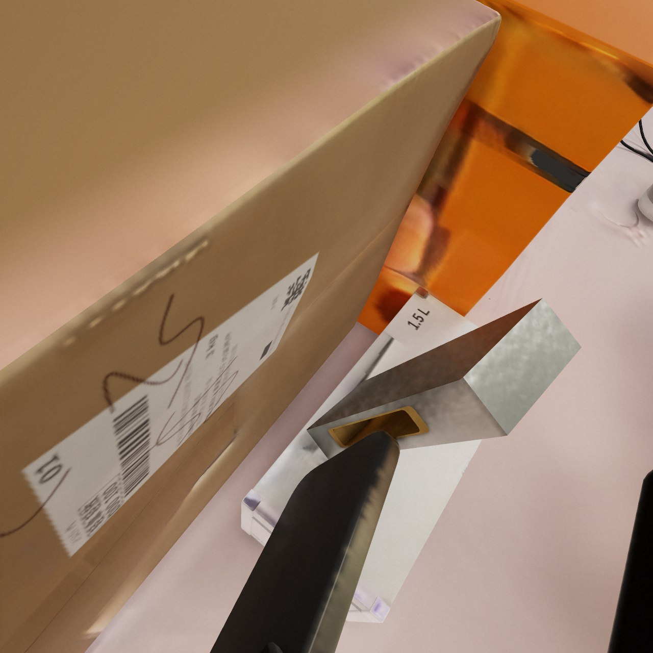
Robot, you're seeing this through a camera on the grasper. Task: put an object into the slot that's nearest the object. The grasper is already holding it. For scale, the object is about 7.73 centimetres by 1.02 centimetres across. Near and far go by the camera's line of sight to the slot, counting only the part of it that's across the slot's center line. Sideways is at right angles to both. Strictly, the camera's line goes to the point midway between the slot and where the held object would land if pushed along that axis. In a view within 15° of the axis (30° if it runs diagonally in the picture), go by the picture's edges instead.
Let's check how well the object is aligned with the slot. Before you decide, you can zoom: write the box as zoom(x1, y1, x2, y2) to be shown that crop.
zoom(170, 273, 550, 653)
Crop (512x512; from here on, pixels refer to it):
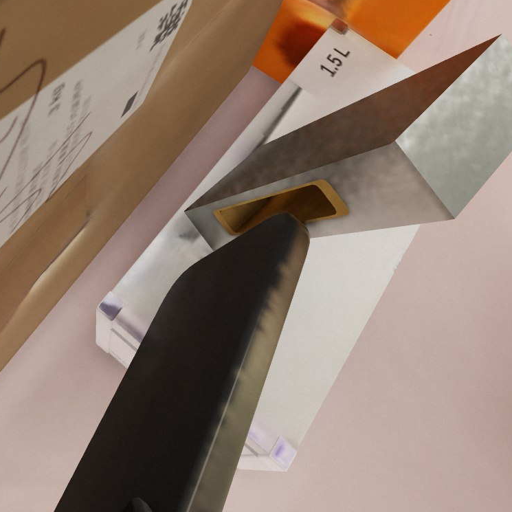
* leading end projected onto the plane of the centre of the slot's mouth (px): [261, 227]
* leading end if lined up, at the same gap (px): [247, 232]

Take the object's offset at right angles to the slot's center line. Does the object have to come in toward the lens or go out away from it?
in

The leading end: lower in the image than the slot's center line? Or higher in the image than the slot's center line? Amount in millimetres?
2.1 mm lower
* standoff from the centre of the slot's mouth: 10.7 mm
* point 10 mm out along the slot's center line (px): [248, 231]

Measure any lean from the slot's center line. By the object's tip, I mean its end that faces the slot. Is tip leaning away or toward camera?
away

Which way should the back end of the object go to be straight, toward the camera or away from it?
Away from the camera, by 18°.
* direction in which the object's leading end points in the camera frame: [0.37, -0.56, 0.74]
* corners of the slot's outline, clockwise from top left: [218, 211], [316, 183], [339, 214], [234, 233]
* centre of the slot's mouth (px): [268, 212]

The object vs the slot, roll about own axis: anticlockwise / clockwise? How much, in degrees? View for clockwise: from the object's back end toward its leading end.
1° anticlockwise

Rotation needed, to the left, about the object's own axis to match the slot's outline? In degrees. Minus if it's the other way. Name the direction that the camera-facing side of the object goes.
-1
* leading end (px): [240, 247]
